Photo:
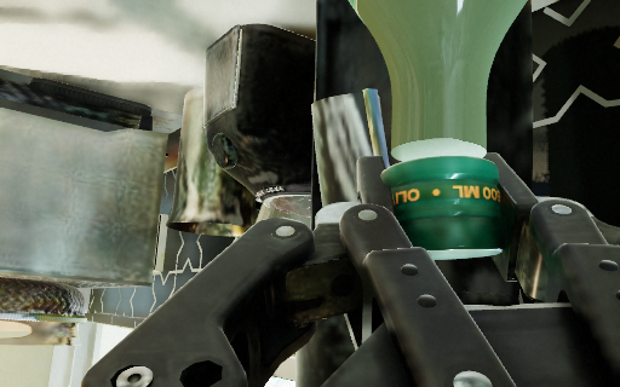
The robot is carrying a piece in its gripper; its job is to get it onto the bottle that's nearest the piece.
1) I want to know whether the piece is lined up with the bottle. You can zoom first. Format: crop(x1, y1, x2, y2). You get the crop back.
crop(360, 90, 540, 270)
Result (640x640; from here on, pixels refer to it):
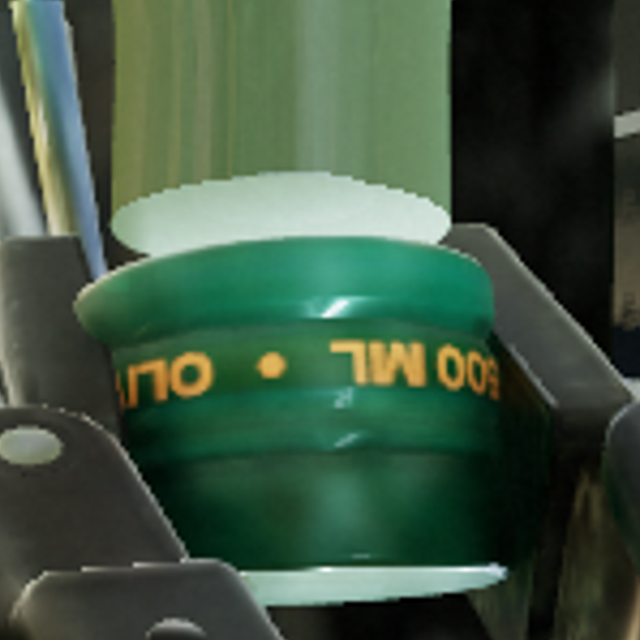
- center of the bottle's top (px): [277, 227]
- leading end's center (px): [275, 284]
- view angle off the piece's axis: 77°
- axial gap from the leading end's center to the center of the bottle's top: 4.4 mm
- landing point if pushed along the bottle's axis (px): [276, 228]

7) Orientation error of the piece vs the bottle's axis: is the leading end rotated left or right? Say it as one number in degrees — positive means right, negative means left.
-4

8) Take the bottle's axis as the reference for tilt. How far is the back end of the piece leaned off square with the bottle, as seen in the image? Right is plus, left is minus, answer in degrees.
4°

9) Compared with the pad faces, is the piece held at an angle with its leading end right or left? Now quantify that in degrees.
0°

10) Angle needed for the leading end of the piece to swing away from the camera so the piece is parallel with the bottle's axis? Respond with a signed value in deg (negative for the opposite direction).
+2

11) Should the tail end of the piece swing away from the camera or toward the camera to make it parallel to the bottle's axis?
toward
